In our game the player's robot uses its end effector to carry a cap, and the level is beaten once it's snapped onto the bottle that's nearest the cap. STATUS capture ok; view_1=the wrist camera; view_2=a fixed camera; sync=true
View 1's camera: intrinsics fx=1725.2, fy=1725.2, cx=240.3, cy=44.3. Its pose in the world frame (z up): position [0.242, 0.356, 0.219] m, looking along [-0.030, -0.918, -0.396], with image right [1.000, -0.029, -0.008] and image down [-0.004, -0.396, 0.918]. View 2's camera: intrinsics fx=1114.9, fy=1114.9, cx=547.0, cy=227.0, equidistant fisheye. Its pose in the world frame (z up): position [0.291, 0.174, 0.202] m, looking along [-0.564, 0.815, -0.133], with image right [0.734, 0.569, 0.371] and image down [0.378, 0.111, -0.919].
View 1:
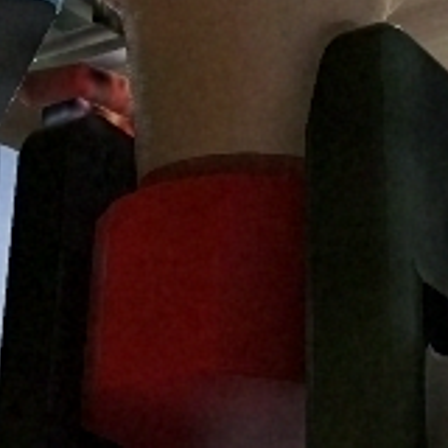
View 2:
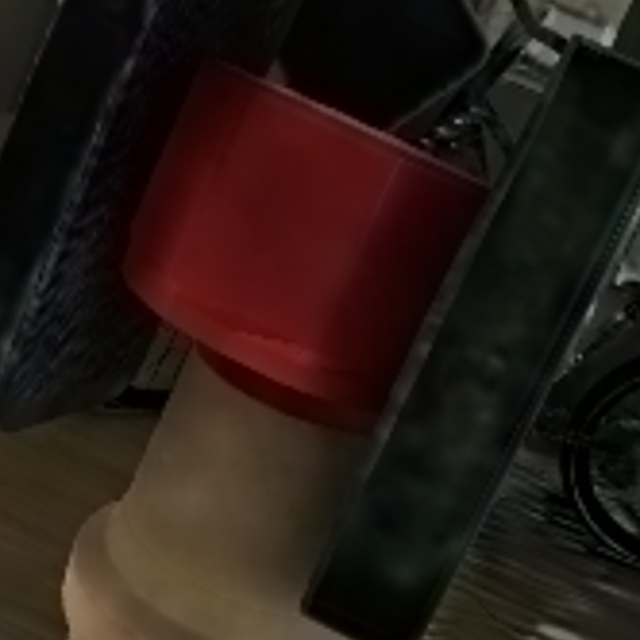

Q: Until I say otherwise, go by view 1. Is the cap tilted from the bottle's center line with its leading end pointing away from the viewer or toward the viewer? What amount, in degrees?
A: Away, 7°
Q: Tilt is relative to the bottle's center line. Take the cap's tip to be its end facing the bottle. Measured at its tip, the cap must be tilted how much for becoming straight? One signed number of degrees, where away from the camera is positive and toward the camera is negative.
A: -7°
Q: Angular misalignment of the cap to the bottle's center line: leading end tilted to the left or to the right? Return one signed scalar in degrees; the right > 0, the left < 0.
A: 1
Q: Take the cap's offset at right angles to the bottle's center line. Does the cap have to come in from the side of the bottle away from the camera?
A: Yes
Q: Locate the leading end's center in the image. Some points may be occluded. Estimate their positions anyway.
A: [246, 239]
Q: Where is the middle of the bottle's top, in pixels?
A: [251, 191]
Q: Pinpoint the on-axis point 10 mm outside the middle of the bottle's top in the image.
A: [250, 318]
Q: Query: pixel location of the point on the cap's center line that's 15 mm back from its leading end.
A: [240, 424]
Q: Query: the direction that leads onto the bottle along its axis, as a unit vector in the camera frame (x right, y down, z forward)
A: [0.01, -0.92, 0.40]
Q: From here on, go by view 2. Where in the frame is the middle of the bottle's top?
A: [315, 375]
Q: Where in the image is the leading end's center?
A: [282, 336]
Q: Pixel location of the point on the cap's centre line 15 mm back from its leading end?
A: [373, 133]
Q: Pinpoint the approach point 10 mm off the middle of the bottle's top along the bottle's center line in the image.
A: [362, 245]
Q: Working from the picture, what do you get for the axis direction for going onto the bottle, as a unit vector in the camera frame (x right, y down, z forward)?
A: [-0.37, 0.92, 0.13]
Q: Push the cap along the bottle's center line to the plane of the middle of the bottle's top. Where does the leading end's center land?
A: [270, 371]
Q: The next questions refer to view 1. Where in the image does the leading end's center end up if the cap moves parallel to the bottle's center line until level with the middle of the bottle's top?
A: [246, 207]
